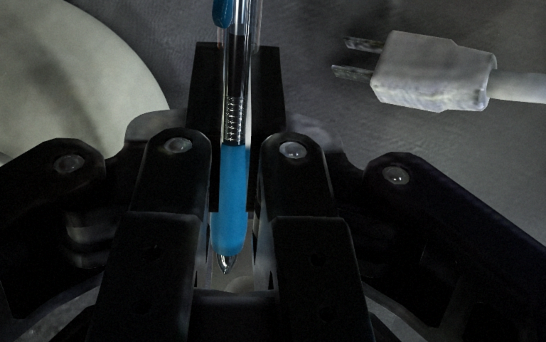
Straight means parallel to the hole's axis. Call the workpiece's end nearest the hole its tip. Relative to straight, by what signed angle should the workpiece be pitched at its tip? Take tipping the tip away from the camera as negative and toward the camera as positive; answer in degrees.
-6°
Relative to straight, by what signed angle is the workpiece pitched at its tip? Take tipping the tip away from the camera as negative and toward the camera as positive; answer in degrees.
+6°
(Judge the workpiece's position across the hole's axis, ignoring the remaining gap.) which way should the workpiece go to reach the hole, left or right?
right
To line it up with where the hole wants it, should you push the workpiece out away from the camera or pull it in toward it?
Pull in
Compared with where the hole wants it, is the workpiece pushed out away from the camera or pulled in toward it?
Pushed out
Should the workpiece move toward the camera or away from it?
toward
